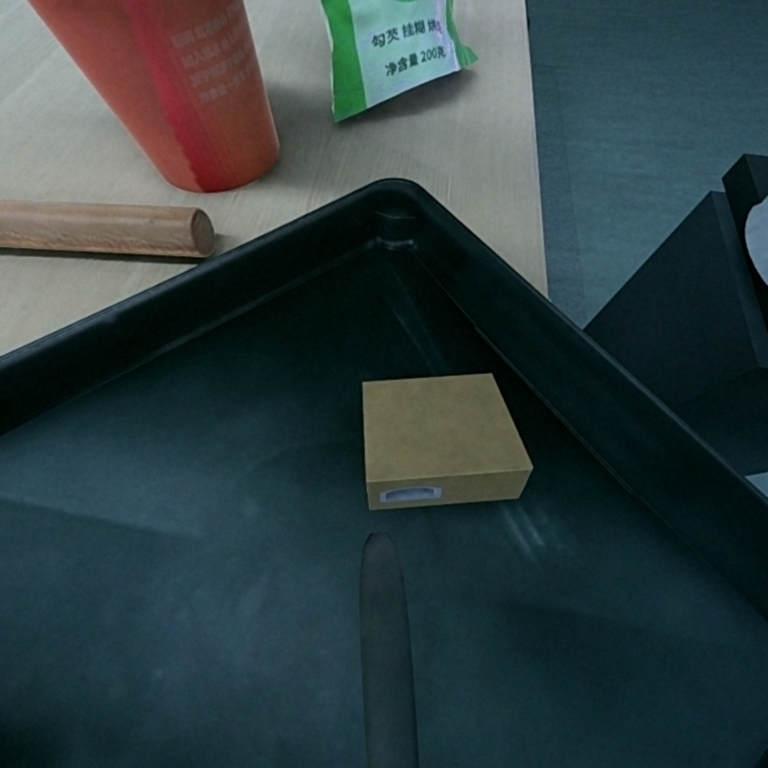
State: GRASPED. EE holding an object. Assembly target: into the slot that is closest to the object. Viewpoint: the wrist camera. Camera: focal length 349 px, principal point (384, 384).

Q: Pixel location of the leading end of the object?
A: (378, 534)
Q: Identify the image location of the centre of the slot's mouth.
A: (410, 493)
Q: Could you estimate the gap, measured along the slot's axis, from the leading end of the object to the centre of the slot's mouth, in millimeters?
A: 10.4
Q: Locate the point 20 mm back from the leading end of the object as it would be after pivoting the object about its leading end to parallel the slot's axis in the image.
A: (383, 618)
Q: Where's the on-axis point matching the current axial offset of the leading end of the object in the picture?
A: (415, 528)
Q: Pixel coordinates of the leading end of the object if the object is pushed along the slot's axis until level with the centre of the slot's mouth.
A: (376, 499)
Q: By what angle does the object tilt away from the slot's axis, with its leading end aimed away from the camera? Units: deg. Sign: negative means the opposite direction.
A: 18
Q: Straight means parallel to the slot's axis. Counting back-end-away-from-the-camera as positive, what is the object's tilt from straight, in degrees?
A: -18 degrees
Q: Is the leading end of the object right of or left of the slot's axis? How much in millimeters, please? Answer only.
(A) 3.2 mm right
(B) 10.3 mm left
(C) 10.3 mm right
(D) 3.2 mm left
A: B
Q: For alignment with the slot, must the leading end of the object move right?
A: yes
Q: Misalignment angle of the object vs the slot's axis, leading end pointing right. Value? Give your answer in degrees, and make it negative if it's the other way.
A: -1
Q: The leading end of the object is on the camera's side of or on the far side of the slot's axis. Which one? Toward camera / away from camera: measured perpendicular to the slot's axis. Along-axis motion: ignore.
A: far side
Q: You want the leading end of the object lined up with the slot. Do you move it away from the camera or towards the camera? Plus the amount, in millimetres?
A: 1.7 mm towards
